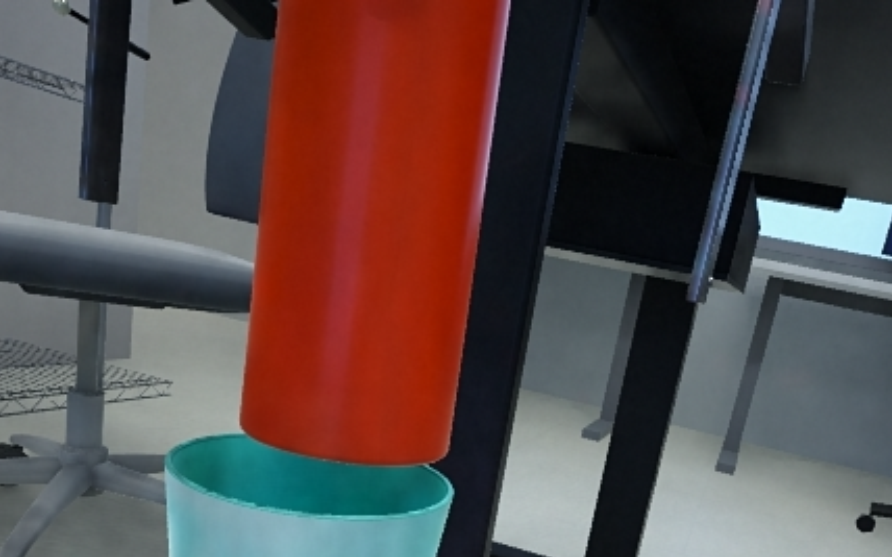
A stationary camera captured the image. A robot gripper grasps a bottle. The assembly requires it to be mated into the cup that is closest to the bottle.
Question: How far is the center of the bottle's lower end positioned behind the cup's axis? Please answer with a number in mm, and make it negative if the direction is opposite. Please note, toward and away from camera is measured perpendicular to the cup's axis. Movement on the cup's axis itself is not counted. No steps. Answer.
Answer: 0.2
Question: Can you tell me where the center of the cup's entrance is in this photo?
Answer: (316, 469)
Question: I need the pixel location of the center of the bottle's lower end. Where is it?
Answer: (346, 441)
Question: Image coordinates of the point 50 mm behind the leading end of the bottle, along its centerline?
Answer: (383, 137)
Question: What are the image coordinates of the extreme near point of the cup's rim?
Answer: (309, 512)
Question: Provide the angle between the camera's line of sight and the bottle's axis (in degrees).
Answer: 78 degrees
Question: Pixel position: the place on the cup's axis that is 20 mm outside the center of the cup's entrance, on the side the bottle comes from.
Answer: (330, 356)
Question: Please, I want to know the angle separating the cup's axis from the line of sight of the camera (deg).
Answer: 74 degrees
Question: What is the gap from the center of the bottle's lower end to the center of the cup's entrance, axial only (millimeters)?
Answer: 5.8 mm
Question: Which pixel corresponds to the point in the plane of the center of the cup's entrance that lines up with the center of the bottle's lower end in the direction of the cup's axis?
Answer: (342, 472)
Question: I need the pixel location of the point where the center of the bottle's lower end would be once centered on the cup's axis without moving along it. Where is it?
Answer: (320, 438)
